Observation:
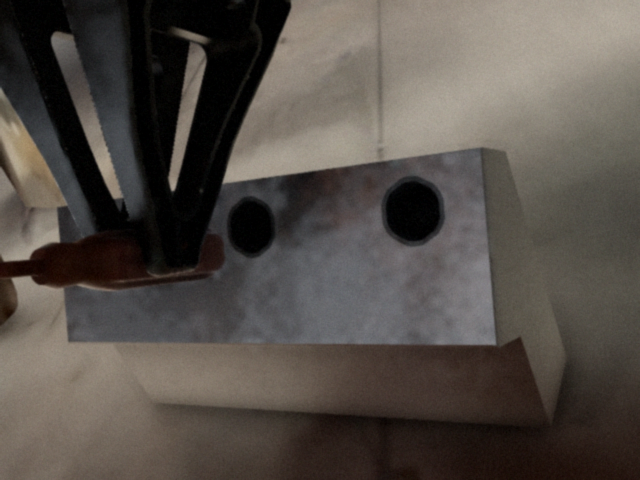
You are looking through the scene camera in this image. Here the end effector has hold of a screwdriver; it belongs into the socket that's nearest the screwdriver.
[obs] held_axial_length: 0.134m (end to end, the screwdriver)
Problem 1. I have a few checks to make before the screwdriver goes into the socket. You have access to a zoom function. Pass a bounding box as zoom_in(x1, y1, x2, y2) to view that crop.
zoom_in(30, 120, 310, 400)
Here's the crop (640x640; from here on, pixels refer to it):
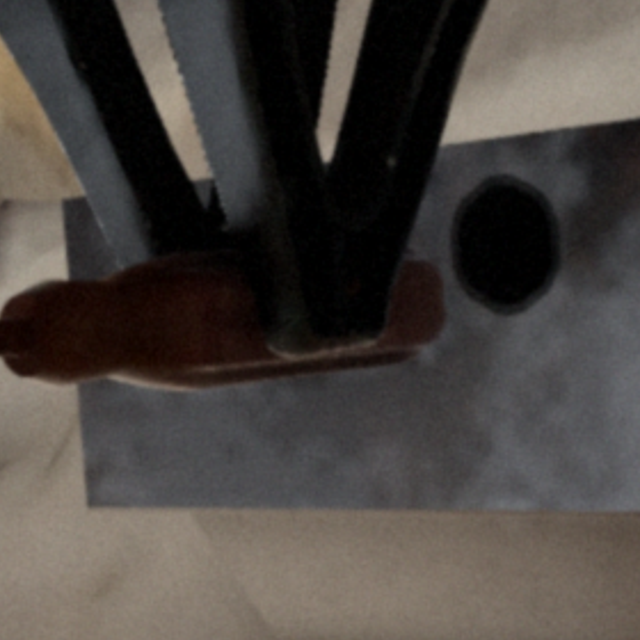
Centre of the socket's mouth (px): [504, 244]
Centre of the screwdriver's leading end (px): [411, 301]
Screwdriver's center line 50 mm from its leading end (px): [69, 331]
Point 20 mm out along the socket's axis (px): [398, 250]
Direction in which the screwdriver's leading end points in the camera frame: [0.51, -0.04, 0.86]
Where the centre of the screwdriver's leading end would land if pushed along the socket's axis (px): [484, 294]
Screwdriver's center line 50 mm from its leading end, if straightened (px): [62, 332]

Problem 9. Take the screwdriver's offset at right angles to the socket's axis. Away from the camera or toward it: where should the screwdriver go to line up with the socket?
Toward it

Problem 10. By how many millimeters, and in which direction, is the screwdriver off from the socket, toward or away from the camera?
4 mm away from the camera

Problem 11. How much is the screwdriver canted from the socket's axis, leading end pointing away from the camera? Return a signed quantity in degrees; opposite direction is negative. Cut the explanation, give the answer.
1.1

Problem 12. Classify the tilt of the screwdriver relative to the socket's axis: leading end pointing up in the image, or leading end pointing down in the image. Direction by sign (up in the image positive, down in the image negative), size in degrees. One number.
-0.1
